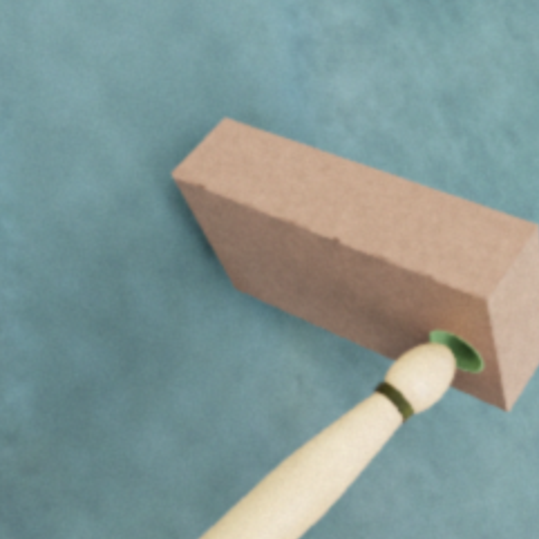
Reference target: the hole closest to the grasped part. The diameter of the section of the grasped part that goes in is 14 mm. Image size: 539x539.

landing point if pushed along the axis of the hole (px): [450, 348]
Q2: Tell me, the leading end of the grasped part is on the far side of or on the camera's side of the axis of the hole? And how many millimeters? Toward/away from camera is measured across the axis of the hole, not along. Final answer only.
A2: 0.6 mm to the far side
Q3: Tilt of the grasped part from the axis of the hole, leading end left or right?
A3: right
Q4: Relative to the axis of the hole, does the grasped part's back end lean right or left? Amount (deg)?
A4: 11 degrees left
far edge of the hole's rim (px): [449, 361]
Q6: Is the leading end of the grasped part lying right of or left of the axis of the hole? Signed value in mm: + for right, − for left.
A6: -1.7
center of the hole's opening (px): [456, 351]
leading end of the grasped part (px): [448, 350]
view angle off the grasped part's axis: 71 degrees
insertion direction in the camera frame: [0.53, -0.74, 0.41]
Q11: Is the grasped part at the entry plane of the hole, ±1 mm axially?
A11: yes
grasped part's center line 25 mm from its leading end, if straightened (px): [394, 429]
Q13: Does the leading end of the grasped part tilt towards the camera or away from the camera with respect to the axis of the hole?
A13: towards
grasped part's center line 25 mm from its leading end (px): [377, 417]
